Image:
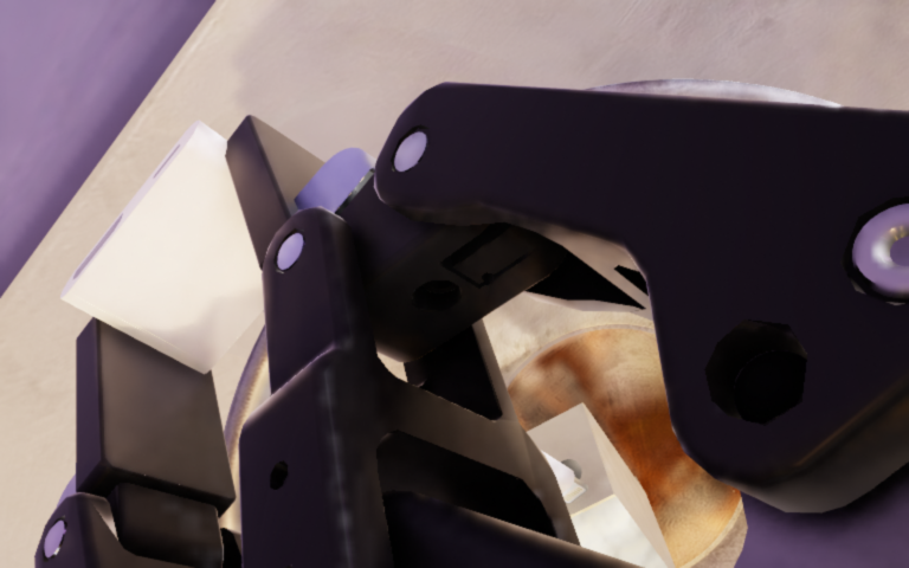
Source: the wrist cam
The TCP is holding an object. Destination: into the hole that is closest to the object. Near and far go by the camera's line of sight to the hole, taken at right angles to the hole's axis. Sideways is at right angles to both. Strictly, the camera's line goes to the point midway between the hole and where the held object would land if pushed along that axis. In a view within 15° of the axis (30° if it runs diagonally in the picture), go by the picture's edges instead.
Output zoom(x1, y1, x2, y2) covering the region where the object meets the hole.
zoom(470, 380, 650, 560)
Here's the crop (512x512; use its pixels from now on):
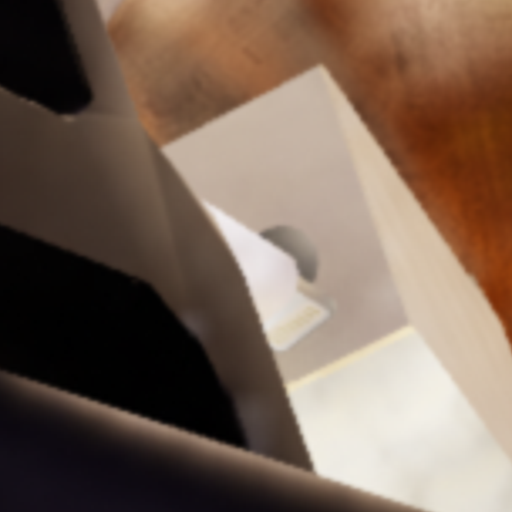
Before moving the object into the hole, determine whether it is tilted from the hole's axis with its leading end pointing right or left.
right
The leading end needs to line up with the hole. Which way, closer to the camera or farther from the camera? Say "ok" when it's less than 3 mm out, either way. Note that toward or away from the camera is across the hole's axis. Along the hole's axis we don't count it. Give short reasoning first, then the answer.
Leading end at (309, 328), hole at (249, 282)
Gap along the axis ≈ 0.6 mm
Pushed straight in, it lands at (313, 333)
Its miss has a component of 79.2 px closer to the camera
Scale that way ≈ 8.58 px/mm
Offset = 79.2 / 8.58 = 9.2 mm
So: farther
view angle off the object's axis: 45°
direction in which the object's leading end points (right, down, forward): [0.70, 0.52, 0.49]
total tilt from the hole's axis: 15°
